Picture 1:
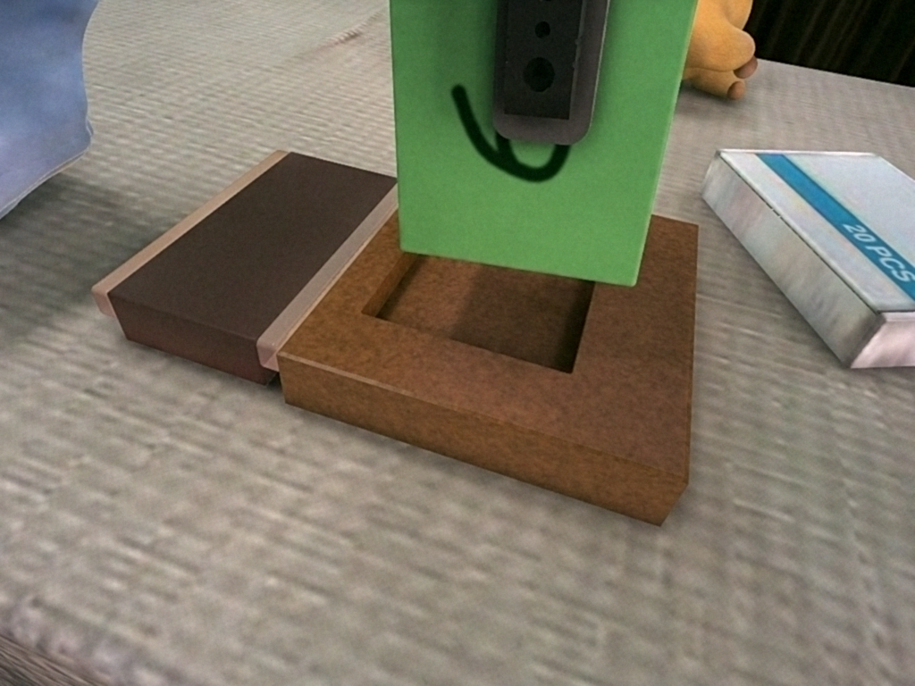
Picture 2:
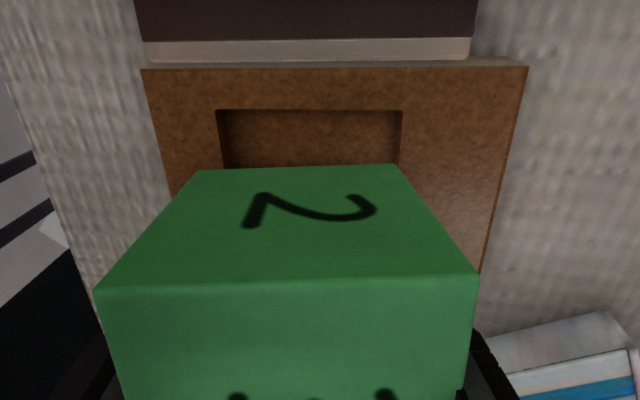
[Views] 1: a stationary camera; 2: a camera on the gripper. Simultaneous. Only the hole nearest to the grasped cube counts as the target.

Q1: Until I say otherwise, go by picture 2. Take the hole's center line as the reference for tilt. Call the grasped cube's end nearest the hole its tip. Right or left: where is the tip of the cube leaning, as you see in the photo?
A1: left
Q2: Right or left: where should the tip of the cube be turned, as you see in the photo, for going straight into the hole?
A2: right
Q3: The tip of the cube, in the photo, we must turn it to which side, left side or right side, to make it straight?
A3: right
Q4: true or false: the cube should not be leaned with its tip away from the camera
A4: true
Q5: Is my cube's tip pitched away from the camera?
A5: Yes.
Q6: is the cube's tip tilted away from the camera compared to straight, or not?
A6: yes
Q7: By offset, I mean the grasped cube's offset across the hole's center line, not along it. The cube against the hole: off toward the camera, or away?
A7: away
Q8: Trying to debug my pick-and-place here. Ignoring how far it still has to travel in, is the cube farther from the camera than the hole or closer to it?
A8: Farther
